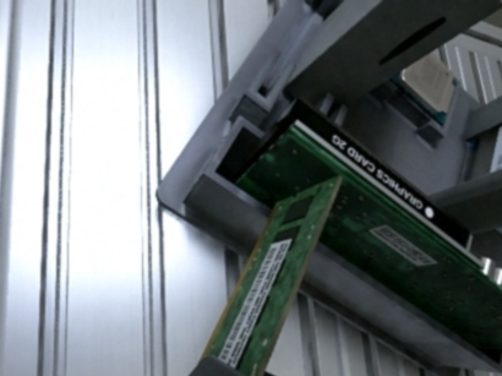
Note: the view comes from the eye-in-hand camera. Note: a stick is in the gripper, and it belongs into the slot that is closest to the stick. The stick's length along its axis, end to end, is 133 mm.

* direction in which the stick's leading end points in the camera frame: [0.41, -0.82, 0.41]
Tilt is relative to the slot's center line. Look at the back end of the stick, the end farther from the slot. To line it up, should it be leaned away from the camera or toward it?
Away
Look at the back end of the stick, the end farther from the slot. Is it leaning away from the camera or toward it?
Toward it
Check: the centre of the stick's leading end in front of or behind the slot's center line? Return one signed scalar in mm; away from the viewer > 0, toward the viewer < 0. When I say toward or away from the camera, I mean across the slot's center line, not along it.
-6.0
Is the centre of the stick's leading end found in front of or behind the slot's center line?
in front
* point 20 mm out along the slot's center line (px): (396, 73)
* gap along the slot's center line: 92.0 mm
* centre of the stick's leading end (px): (306, 191)
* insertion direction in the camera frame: [0.42, -0.83, 0.38]
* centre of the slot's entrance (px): (408, 43)
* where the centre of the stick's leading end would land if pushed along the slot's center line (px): (386, 20)
